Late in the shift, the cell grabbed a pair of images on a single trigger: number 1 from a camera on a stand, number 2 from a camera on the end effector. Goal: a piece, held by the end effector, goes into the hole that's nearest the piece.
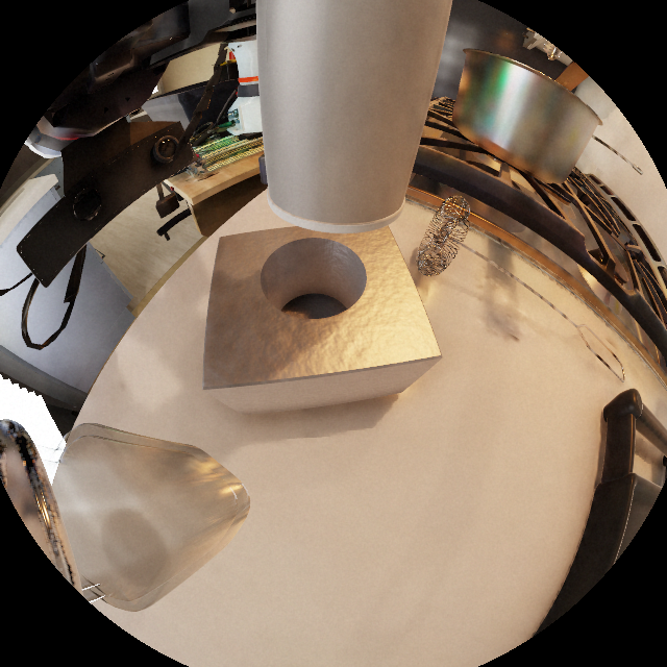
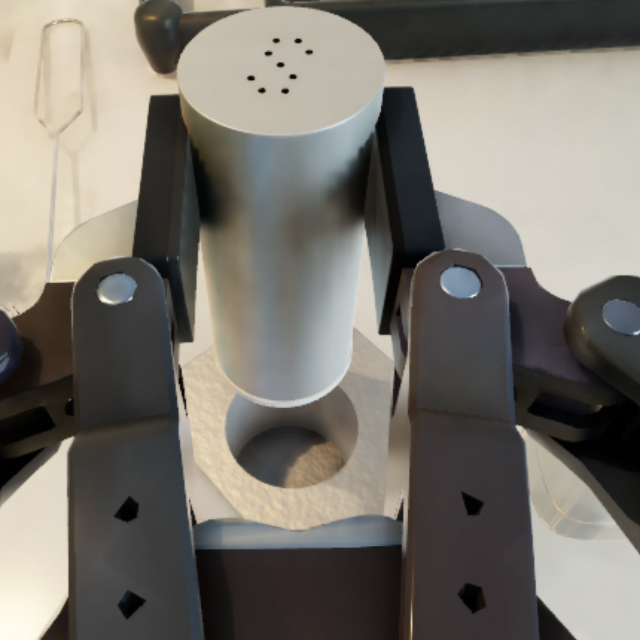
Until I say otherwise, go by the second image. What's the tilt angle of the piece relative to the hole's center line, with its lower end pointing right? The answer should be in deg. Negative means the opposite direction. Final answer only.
0.5

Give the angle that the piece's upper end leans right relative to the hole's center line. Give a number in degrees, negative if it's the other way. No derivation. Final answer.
-0.5

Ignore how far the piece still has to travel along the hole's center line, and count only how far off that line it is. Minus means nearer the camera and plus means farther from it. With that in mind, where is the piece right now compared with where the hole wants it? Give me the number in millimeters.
+5 mm

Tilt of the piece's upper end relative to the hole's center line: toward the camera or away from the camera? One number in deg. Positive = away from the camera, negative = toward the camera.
-0.5

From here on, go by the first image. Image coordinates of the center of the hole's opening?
(313, 272)

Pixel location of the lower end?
(336, 193)

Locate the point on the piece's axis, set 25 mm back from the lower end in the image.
(344, 92)

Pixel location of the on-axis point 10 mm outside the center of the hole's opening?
(313, 250)

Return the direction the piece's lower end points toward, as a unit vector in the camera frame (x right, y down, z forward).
[-0.05, 0.47, 0.88]

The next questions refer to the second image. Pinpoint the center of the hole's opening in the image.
(291, 424)

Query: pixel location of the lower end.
(282, 346)

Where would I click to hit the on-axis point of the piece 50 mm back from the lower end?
(282, 200)

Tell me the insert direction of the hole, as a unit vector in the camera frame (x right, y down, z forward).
[0.02, 0.61, 0.79]

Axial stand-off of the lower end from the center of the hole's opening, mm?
31 mm

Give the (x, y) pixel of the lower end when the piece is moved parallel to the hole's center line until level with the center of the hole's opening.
(281, 408)

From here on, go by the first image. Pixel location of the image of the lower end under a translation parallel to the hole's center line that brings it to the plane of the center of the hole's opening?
(330, 274)

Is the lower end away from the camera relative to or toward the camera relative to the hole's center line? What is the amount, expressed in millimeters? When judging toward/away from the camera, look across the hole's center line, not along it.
toward, 1 mm
